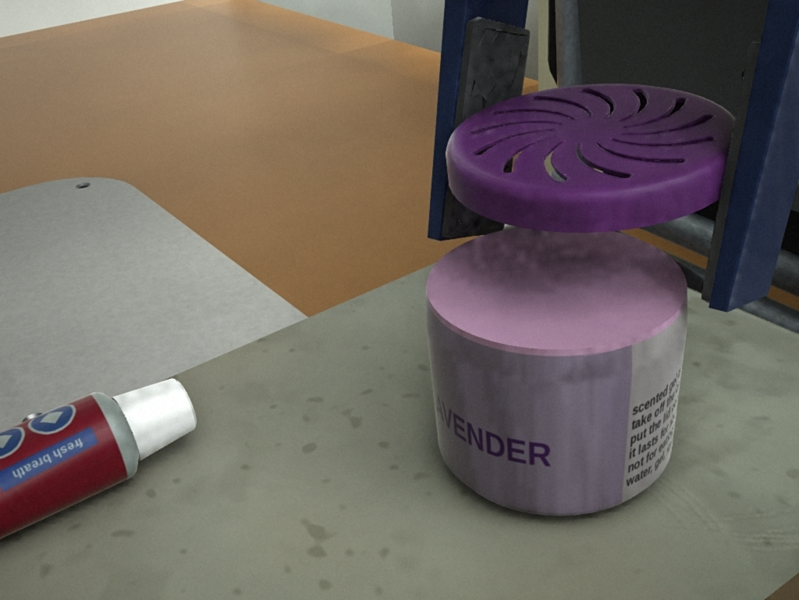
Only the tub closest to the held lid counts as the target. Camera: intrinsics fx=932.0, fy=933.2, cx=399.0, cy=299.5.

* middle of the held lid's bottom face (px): [589, 165]
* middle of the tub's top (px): [553, 279]
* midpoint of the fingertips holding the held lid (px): [589, 260]
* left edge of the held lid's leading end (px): [449, 172]
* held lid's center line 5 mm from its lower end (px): [589, 144]

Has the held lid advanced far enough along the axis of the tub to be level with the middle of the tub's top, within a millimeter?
no
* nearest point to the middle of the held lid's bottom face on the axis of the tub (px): [554, 187]
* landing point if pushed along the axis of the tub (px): [587, 255]

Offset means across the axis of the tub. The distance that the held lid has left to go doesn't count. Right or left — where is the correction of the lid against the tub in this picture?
Left

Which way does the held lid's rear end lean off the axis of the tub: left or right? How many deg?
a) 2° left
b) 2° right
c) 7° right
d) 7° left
a

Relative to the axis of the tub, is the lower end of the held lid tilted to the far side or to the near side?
far side

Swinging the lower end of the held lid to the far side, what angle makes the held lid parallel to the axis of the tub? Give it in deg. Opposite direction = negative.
-2

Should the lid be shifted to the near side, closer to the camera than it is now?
Yes

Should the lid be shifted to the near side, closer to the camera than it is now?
Yes
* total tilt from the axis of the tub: 3°
